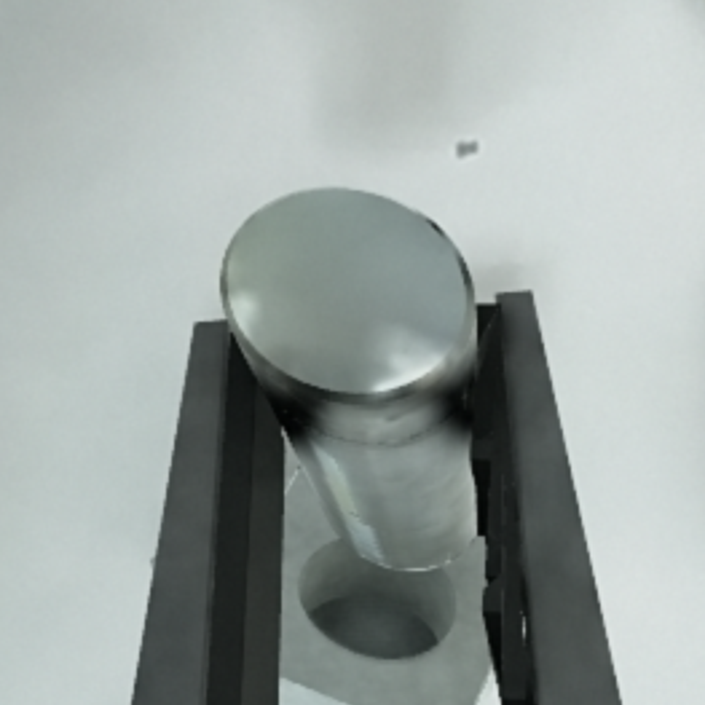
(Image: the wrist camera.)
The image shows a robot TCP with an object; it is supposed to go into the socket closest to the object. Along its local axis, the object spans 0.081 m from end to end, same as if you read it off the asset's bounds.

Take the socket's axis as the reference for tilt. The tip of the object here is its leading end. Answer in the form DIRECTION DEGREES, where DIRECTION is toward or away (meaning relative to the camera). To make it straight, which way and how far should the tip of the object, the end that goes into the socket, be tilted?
toward 22
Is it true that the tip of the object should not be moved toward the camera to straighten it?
No
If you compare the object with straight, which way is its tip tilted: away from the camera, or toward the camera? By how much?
Away from the camera, 22 degrees
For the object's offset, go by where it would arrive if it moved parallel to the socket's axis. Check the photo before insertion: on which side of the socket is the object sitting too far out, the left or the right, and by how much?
The right, 1.5 mm
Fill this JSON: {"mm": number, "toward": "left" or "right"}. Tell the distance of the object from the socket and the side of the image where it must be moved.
{"mm": 1.5, "toward": "left"}
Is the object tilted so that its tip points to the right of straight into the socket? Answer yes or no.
yes
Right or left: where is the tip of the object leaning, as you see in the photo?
right
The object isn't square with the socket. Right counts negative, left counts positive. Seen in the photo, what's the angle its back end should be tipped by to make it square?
-5°
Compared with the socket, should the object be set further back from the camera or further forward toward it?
Further forward
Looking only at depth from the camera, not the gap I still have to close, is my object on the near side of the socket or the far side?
It's on the far side.
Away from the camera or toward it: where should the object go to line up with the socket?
Toward it
